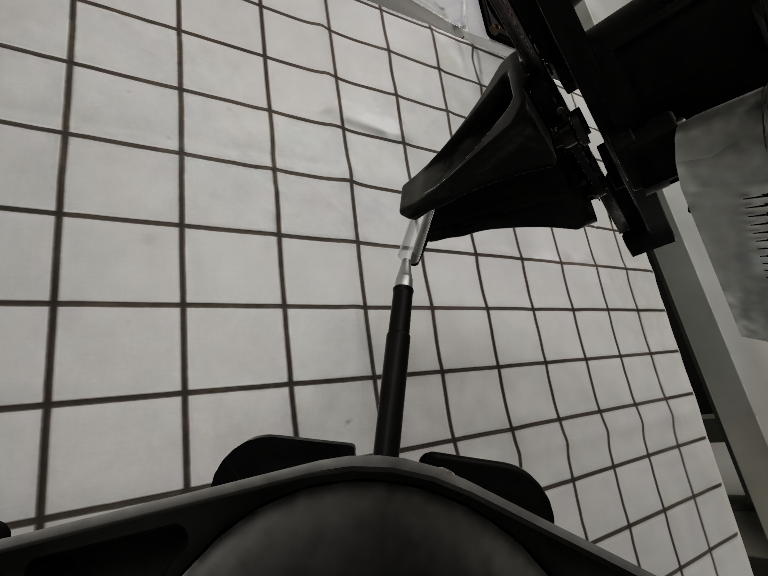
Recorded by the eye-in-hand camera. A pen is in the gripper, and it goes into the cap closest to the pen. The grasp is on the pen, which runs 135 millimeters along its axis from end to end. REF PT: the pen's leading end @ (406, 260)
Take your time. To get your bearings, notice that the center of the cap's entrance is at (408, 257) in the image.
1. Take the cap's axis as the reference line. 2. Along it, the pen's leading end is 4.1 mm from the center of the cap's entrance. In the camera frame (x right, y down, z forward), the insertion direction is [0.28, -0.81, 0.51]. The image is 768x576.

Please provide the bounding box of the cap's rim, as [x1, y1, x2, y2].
[398, 250, 418, 263]
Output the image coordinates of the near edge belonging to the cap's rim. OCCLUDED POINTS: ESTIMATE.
(410, 251)
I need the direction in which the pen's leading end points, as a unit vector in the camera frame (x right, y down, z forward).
[0.11, -0.83, 0.54]
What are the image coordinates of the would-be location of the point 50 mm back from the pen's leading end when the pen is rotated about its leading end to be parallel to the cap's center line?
(371, 364)
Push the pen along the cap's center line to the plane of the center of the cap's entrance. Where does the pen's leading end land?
(408, 252)
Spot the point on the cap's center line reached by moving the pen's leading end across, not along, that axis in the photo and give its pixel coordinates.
(405, 264)
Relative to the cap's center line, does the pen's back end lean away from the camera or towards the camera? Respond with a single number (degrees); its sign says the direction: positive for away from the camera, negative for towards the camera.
-3
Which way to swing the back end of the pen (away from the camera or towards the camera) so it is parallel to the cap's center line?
away
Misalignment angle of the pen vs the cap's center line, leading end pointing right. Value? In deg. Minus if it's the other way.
-10
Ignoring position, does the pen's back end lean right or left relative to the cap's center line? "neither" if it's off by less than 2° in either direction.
right
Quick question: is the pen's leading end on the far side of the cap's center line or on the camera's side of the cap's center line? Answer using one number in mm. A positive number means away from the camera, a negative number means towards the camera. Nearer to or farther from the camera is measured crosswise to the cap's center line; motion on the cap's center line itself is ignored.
-3
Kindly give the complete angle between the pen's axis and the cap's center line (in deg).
10°
